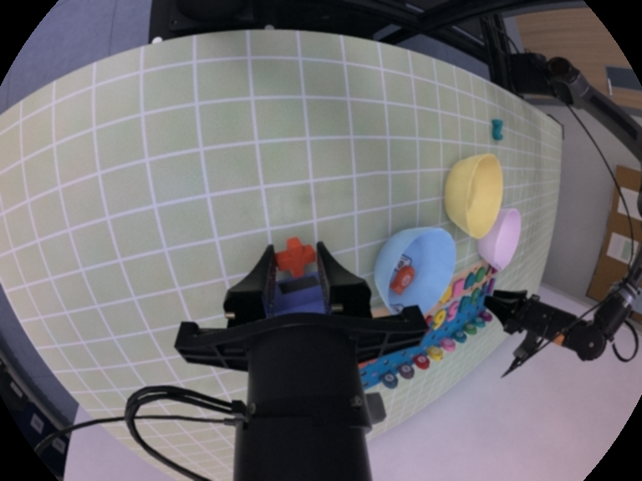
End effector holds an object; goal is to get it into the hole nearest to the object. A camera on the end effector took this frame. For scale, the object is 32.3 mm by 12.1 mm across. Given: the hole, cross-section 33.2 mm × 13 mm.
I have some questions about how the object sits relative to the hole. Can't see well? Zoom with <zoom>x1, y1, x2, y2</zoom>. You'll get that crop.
<zoom>230, 220, 330, 320</zoom>
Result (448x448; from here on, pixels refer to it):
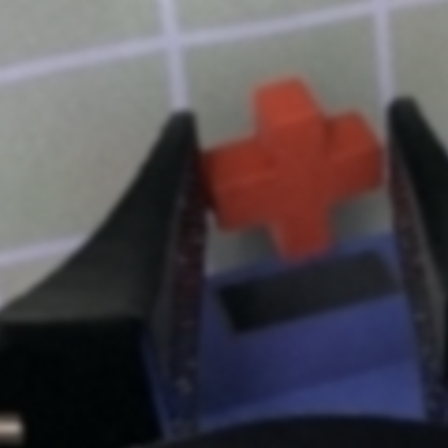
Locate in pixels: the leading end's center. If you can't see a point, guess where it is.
[298, 238]
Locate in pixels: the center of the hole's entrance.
[308, 290]
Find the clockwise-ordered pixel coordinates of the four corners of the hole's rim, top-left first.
[215, 288], [374, 249], [400, 291], [236, 334]
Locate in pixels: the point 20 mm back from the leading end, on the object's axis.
[291, 157]
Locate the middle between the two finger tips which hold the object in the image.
[293, 156]
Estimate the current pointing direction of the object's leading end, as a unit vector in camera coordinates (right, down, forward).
[0.00, 0.82, 0.58]
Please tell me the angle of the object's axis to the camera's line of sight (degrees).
47
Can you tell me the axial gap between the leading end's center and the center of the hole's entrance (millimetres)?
7.4
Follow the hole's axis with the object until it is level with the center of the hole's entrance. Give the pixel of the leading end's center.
[298, 266]
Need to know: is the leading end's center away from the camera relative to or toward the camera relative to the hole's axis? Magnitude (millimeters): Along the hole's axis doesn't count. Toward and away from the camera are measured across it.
6.7 mm away
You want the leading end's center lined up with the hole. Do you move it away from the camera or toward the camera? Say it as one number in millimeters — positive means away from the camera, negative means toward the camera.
-6.7
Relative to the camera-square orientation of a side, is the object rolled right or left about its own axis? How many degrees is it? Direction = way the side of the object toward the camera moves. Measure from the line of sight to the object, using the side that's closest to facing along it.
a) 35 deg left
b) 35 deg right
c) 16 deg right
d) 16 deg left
c
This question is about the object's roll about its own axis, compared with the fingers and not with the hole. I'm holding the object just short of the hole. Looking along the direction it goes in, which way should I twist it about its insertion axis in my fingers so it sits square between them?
Clockwise
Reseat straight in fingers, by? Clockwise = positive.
+17°
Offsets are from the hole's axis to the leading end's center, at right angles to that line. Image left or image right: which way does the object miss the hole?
Image left
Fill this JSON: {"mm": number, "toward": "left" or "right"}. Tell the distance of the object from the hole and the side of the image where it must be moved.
{"mm": 2.0, "toward": "right"}
